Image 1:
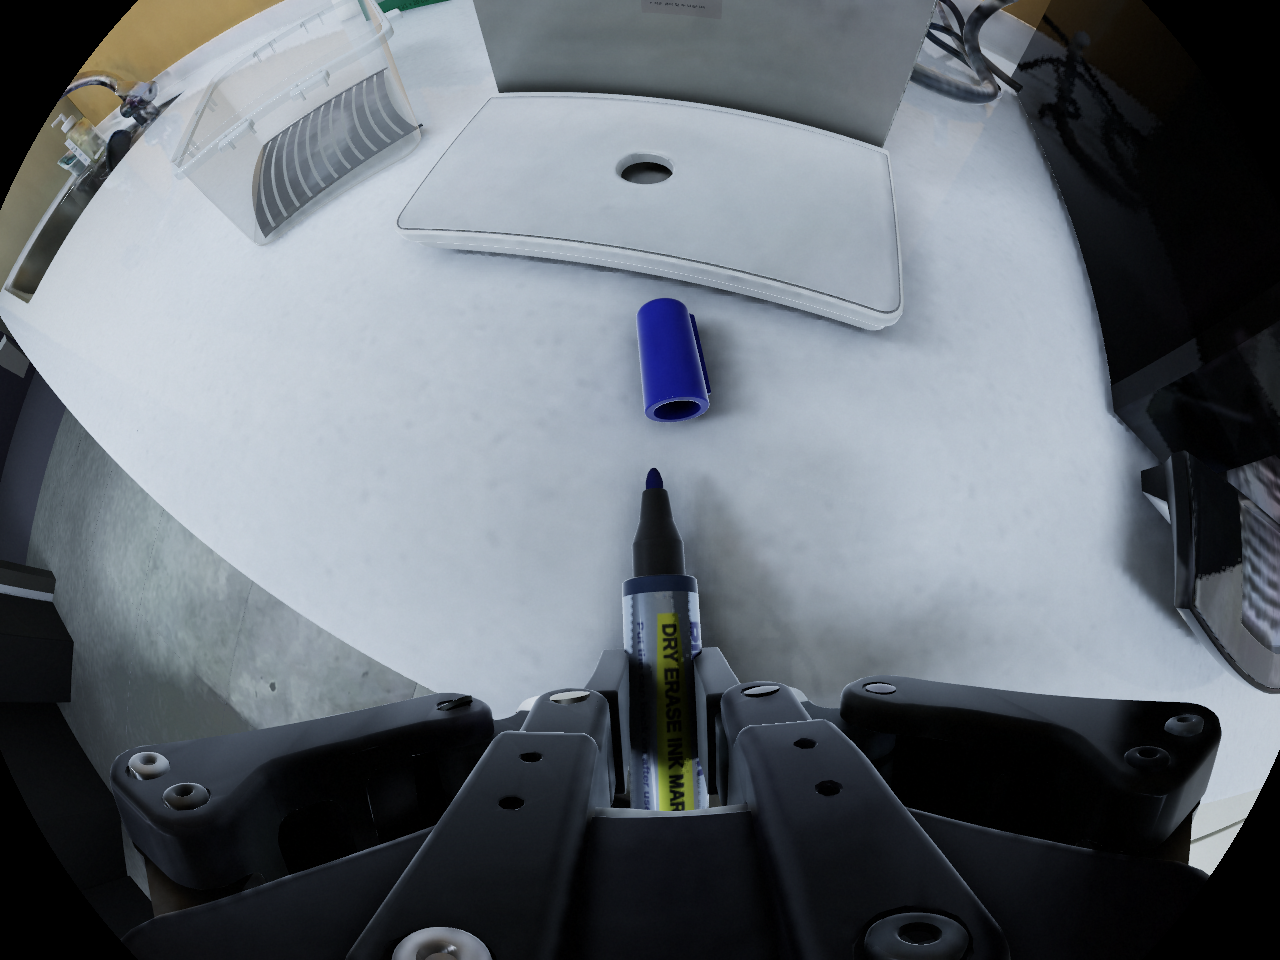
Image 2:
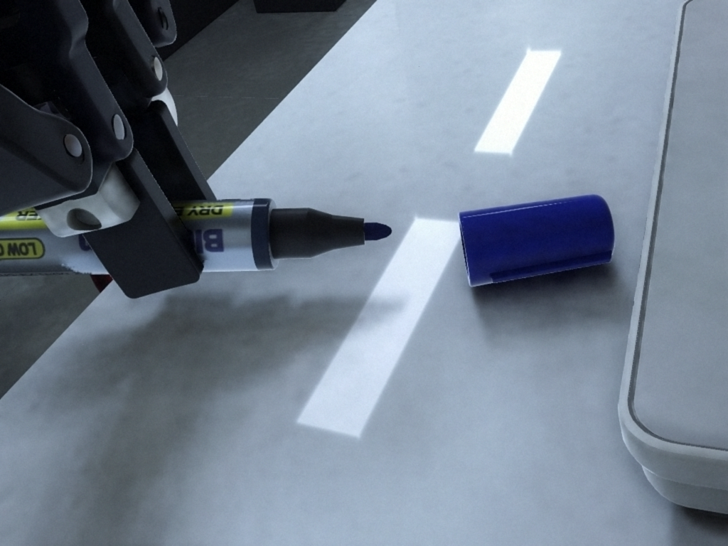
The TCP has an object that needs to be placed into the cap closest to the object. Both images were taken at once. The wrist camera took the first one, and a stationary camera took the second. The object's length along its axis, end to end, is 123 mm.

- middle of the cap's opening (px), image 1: x=677, y=410
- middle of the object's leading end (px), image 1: x=653, y=468
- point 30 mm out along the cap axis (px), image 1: x=692, y=513
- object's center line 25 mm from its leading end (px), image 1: x=658, y=560
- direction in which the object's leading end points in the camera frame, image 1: [-0.04, -0.93, 0.37]
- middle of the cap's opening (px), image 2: x=464, y=249
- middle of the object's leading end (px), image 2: x=392, y=230
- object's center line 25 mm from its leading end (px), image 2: x=294, y=233
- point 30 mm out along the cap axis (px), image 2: x=344, y=269
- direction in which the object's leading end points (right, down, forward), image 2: [1.00, -0.02, -0.07]
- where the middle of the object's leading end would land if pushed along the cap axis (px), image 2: x=458, y=219
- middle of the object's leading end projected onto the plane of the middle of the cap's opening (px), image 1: x=646, y=409
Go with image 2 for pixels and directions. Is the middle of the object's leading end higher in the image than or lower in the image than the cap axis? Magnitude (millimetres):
higher, 7.5 mm
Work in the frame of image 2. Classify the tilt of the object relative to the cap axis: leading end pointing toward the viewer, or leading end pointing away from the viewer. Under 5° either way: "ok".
ok
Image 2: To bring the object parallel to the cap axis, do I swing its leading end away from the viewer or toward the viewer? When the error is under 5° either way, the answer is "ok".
ok
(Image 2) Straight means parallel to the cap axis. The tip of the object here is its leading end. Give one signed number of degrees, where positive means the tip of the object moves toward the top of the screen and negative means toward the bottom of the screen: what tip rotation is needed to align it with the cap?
8
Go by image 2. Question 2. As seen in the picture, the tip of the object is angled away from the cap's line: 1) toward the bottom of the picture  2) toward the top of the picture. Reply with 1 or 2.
1
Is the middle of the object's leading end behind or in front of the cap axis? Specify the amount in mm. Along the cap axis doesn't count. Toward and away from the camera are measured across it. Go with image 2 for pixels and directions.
behind, 5.4 mm
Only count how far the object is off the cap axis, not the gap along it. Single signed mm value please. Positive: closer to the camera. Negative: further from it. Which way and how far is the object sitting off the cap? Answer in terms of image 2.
-5.4
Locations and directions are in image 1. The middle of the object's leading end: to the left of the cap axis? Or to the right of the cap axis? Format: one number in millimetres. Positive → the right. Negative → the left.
-8.6
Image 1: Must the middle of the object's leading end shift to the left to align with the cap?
no
